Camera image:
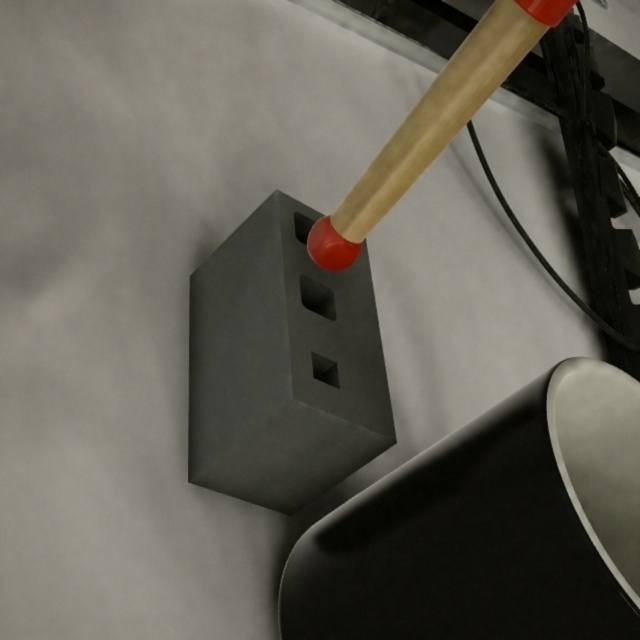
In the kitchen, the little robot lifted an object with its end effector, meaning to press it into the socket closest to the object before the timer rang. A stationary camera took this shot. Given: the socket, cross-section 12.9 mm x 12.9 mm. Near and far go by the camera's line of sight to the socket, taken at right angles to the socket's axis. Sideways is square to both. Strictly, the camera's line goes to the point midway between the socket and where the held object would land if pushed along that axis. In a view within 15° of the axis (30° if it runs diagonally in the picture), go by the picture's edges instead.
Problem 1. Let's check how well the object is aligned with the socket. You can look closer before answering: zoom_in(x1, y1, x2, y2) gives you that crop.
zoom_in(200, 120, 460, 380)
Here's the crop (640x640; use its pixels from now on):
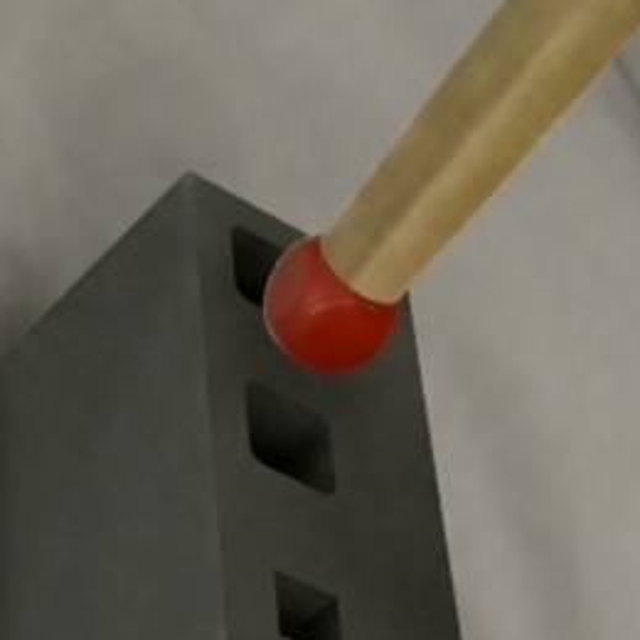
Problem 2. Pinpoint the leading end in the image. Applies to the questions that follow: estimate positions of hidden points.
(299, 341)
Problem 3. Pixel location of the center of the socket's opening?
(290, 437)
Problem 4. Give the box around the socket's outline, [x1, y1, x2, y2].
[243, 375, 337, 500]
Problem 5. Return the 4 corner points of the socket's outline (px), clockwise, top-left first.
(243, 375), (328, 417), (337, 500), (250, 458)
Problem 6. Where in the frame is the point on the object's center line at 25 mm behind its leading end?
(428, 184)
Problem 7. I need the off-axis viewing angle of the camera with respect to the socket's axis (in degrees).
57°
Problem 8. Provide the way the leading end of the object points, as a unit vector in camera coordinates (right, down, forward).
[-0.55, 0.64, 0.53]
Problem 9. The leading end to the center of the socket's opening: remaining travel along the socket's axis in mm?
10.0 mm
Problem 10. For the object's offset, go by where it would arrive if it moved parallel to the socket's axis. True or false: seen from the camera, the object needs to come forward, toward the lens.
False
